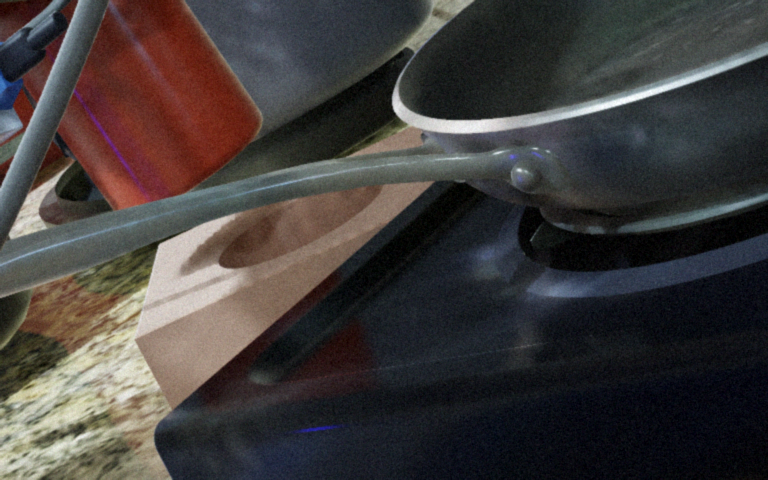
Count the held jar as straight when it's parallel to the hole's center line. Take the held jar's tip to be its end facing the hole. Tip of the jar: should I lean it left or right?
Left.
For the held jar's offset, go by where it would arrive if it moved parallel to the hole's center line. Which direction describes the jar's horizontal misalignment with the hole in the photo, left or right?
Left
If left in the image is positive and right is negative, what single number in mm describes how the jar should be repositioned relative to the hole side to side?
-29.0 mm
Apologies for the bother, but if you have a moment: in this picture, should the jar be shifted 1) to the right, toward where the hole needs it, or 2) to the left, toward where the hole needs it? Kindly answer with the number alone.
1
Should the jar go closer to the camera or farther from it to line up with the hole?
Closer
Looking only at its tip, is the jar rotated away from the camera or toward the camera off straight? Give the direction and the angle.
Toward the camera, 1.6°
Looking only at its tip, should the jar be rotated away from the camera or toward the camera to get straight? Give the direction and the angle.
Away from the camera, 1.6°
